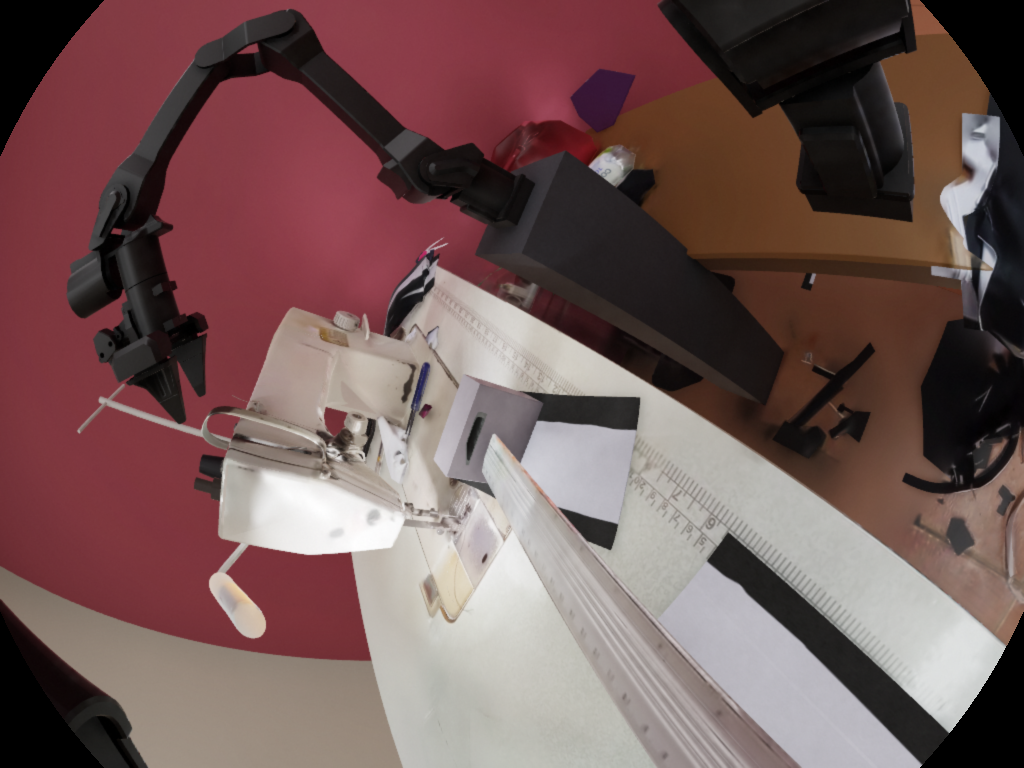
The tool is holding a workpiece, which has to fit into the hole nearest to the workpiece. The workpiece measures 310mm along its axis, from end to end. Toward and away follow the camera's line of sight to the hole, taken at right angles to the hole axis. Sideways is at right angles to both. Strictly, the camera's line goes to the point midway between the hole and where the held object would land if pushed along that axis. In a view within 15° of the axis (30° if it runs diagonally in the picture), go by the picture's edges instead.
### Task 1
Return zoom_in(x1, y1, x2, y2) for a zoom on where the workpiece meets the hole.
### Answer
zoom_in(440, 380, 600, 540)
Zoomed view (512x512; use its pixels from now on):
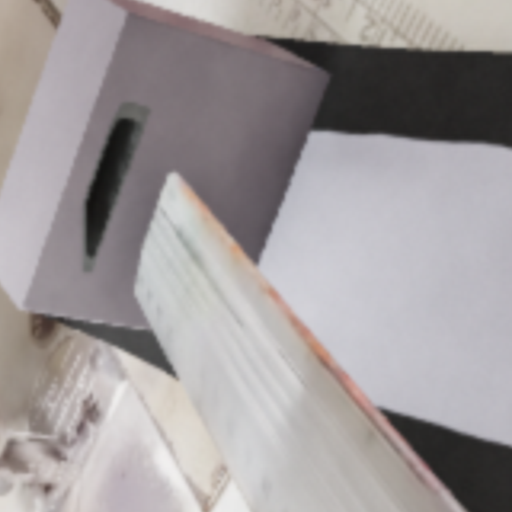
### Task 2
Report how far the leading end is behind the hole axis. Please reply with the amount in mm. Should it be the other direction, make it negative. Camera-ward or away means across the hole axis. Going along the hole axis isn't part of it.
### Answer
9
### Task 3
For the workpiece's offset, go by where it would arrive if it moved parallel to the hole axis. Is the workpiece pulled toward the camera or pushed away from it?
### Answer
pushed
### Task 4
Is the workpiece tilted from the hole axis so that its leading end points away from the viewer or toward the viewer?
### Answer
Away
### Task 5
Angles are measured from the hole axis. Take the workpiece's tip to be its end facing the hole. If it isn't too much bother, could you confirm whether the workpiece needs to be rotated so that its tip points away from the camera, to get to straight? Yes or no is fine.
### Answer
No
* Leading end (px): [152, 232]
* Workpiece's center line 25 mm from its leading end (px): [176, 269]
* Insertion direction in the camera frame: [-0.47, -0.24, 0.85]
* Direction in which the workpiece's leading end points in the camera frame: [-0.25, -0.14, 0.96]
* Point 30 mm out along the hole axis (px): [161, 241]
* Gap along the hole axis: 12 mm
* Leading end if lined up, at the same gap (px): [126, 208]
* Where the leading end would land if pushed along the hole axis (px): [130, 211]
